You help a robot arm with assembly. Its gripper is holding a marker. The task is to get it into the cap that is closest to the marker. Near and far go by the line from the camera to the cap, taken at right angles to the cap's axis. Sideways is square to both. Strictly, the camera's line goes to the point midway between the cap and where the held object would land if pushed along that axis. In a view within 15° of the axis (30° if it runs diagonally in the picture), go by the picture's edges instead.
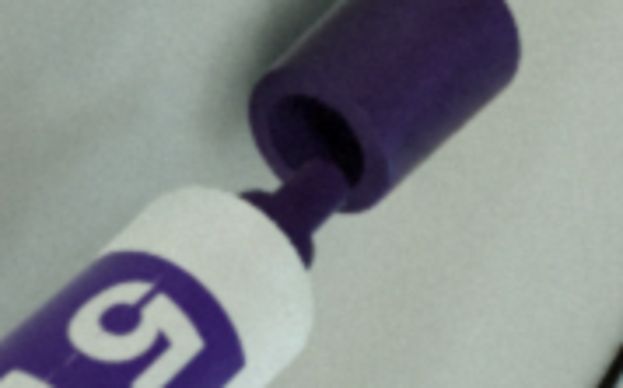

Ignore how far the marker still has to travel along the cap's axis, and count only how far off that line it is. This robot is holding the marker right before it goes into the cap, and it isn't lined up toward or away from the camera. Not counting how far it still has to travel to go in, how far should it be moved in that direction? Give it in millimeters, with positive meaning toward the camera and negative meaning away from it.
-8.9 mm
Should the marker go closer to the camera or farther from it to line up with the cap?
Farther
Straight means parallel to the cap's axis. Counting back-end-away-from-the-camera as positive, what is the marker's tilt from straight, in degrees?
-10 degrees
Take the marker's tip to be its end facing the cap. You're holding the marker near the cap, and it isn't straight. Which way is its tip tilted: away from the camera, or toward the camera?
away
